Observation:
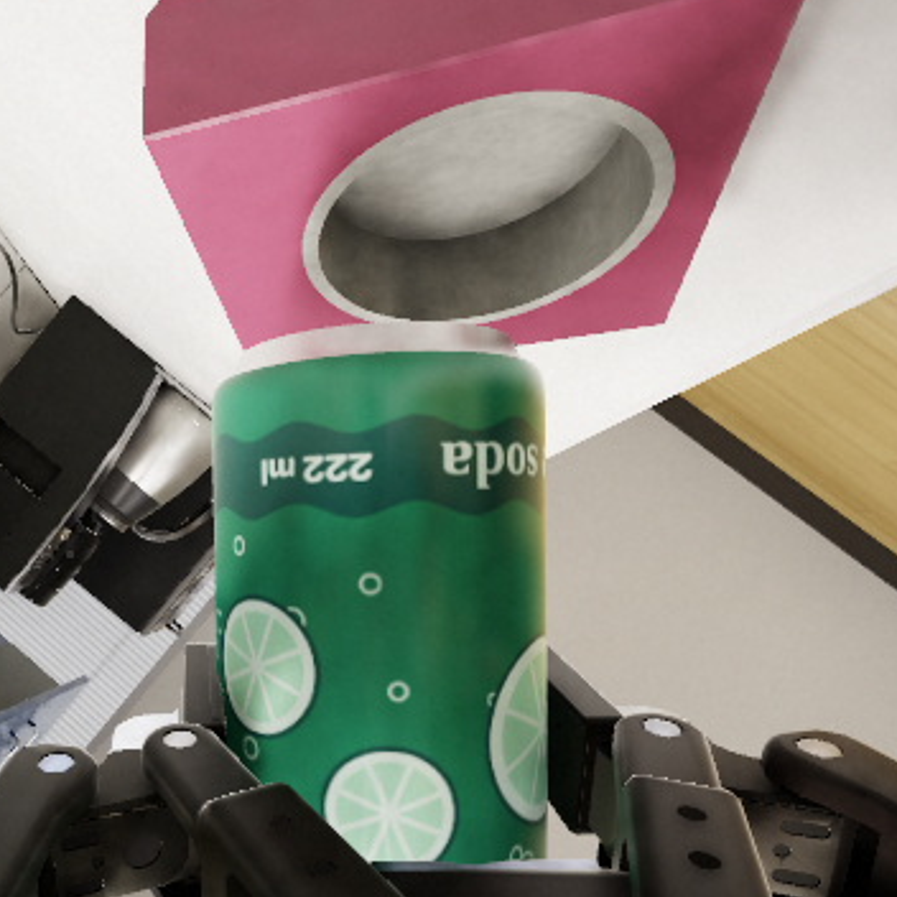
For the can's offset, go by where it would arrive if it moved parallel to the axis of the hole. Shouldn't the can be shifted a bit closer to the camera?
No
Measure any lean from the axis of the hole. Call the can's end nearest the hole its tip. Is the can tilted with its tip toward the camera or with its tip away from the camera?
It's tilted 18° with its tip toward the camera.
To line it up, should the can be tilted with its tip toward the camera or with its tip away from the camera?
Tilt it 18° with its tip away from the camera.
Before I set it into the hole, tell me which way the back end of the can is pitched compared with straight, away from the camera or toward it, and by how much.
Away from the camera by 18°
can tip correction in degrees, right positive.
-5
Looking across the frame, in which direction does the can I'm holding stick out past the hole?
To the left.
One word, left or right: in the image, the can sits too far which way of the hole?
left
